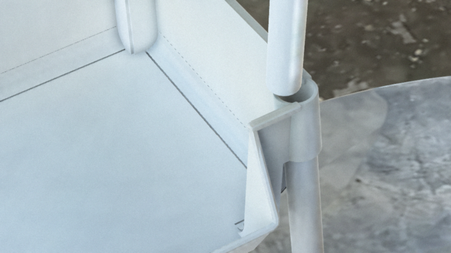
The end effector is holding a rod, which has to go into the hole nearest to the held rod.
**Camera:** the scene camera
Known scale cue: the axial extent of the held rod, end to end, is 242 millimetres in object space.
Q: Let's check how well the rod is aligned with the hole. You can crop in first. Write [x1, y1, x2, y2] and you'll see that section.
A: [200, 0, 360, 160]
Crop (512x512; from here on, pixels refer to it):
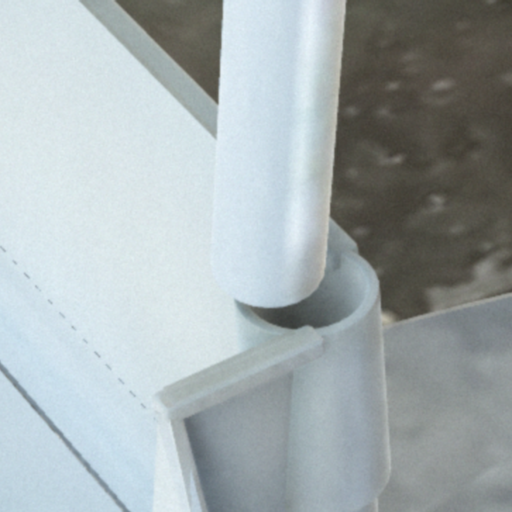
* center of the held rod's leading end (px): x=267, y=266
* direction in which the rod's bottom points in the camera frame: [-0.01, 0.66, 0.75]
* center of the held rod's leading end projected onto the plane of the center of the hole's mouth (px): x=269, y=288
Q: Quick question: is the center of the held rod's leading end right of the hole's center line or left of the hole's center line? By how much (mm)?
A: 5 mm left
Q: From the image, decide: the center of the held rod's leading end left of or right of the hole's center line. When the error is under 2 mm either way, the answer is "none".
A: left
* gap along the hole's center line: 4 mm
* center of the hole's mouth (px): x=306, y=288
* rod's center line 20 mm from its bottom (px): x=274, y=154
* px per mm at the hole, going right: 8.0
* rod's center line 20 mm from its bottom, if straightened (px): x=257, y=143
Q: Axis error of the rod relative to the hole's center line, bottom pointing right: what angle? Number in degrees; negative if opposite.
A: -6
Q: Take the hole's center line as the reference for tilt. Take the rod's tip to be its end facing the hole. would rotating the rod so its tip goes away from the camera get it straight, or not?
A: no
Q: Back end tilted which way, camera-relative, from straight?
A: Toward the camera.
